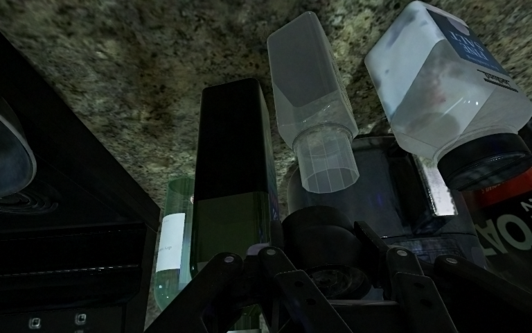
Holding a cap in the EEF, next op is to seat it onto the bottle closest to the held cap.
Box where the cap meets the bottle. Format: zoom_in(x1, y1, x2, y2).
zoom_in(210, 80, 440, 310)
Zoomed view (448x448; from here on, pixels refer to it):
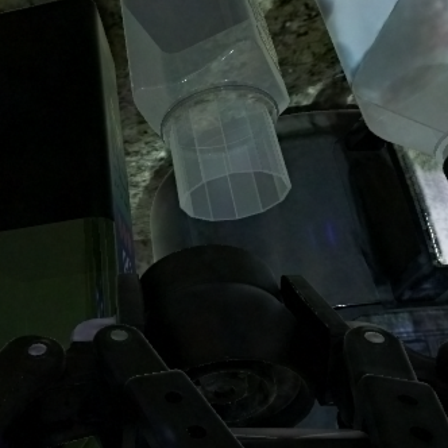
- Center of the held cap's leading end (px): (204, 294)
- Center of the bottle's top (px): (234, 197)
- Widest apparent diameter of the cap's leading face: 142 px
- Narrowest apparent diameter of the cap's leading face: 93 px
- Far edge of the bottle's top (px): (237, 219)
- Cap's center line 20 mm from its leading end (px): (215, 346)
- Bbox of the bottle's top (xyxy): [181, 169, 289, 220]
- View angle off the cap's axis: 51 deg
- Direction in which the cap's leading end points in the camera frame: [-0.01, -0.59, 0.81]
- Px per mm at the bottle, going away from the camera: 1.1
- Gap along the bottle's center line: 37 mm
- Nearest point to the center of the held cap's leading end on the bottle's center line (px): (256, 293)
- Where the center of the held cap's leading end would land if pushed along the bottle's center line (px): (187, 196)
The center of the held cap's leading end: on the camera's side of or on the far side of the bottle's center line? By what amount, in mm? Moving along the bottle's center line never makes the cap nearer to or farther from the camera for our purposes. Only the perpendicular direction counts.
8 mm to the camera's side
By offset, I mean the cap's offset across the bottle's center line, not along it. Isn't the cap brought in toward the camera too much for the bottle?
Yes
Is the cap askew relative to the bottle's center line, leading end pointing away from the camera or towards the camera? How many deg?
23 deg away
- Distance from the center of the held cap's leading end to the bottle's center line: 19 mm
